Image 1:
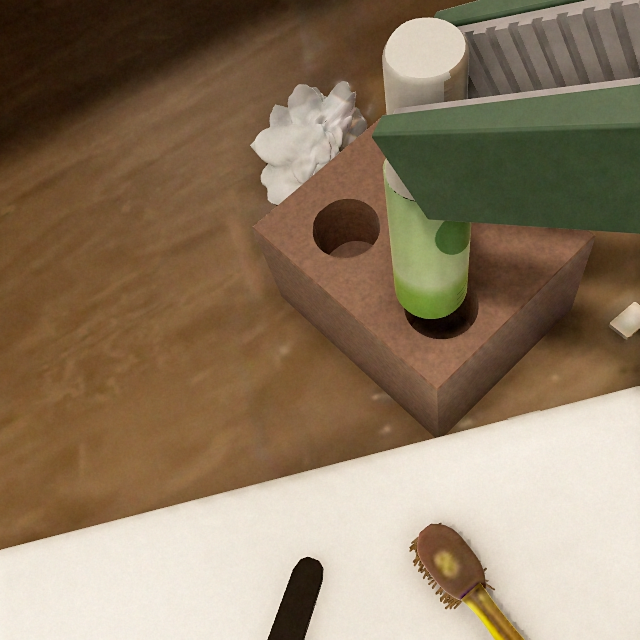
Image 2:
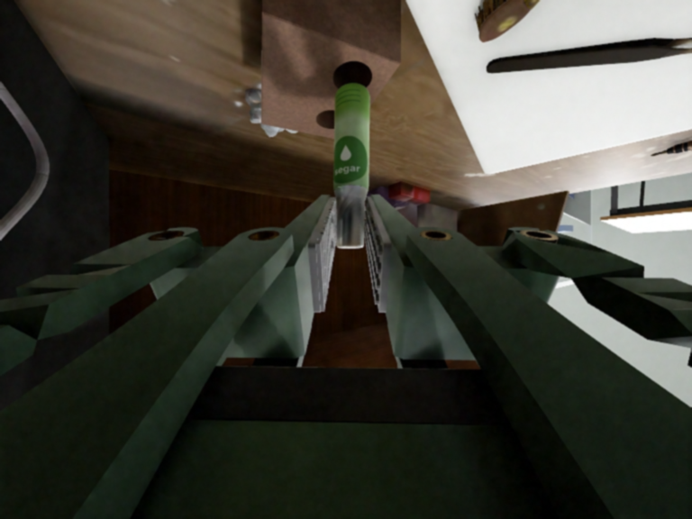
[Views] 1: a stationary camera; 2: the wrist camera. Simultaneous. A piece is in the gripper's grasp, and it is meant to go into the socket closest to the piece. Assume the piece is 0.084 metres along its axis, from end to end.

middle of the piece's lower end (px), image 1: [430, 289]
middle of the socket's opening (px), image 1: [440, 304]
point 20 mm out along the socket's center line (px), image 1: [440, 268]
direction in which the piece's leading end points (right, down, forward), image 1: [0.15, 0.43, 0.89]
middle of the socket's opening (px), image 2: [352, 78]
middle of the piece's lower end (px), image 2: [352, 95]
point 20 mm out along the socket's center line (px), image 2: [352, 115]
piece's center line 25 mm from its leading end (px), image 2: [352, 140]
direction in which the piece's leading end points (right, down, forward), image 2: [0.00, -1.00, 0.02]
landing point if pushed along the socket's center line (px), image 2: [352, 82]
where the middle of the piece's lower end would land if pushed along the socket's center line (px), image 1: [431, 301]

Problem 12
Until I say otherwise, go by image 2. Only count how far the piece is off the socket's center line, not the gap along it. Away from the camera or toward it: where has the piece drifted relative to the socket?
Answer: Away from it

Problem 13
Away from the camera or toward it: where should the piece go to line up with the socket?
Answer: Toward it

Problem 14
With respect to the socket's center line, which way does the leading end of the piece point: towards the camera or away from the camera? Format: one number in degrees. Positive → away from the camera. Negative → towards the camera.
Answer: 0.9

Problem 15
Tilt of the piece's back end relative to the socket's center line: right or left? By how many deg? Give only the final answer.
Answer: 0.3° right

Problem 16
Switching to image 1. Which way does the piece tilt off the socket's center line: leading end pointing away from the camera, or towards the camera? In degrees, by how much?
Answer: 0.6° away
